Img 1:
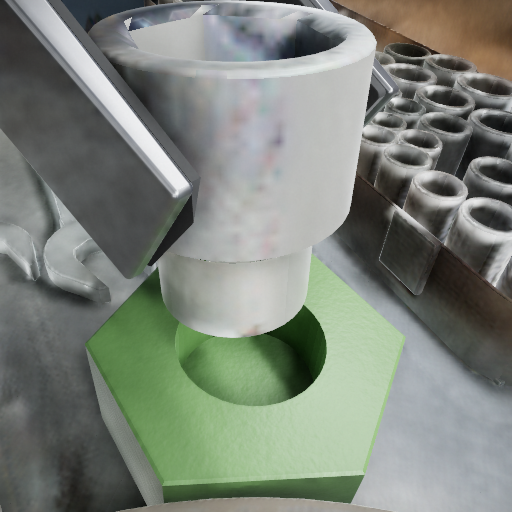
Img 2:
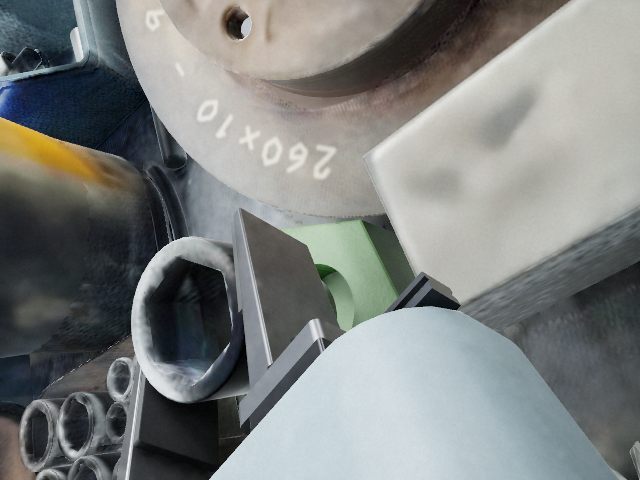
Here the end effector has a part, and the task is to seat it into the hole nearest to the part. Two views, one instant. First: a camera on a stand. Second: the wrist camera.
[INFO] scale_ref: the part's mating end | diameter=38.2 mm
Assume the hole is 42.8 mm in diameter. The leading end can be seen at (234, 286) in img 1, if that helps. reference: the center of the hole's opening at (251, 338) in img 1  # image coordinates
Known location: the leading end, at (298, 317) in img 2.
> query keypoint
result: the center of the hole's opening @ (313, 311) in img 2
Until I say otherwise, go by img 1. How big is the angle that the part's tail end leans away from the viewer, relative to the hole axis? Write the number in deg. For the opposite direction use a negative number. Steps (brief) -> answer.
If it were straight, the part would be seen about 45° from end-on
It's seen about 49° from end-on
Its tail end leans 49 - 45 = 4° away from the viewer, so its leading end points toward the viewer
=> 4

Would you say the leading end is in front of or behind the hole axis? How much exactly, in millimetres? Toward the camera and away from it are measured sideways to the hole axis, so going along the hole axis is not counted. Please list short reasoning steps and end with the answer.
Img 1: leading end at (234, 286), hole at (251, 338)
Img 2: leading end at (298, 317), hole at (313, 311)
Let g be the gap along the axis, d the offset away from img 1's camera, and s the offset to the right in img 1
s ≈ -5.9 mm
In img 1 it looks 13.1 mm out along the axis: 0.63 g + 0.77 d + 0.03 s = 13.1
In img 2 it looks 3.3 mm across the axis (down is positive): 1.0 d - 0.03 s = 3.3
Solving: g = 17.3 mm, d = 3.1 mm
=> 3.1 mm behind

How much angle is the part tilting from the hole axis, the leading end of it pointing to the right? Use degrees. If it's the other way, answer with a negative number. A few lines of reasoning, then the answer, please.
Leading end at (234, 286)
50 mm back along its center line: (233, 101)
If it were straight, that would be at (247, 108)
The difference has a component of 15.3 px to the left
At about 4.97 px/mm, that's 15.3 / 4.97 = 3.1 mm
Its tail end leans asin(3.1 / 50) = 4° that way, so its leading end points to the right
=> 4

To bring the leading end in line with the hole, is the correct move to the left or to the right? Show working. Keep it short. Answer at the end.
Leading end at (234, 286), hole at (251, 338)
Gap along the axis ≈ 17.1 mm
Pushed straight in, it lands at (231, 328)
Its miss has a component of 20.5 px to the left
Scale that way ≈ 3.49 px/mm
Offset = 20.5 / 3.49 = 5.9 mm
=> Right
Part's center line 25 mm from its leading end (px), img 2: (260, 318)
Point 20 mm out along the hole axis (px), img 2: (285, 307)
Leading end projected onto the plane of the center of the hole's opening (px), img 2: (323, 320)

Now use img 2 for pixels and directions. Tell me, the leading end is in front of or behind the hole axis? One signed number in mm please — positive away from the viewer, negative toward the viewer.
-5.7
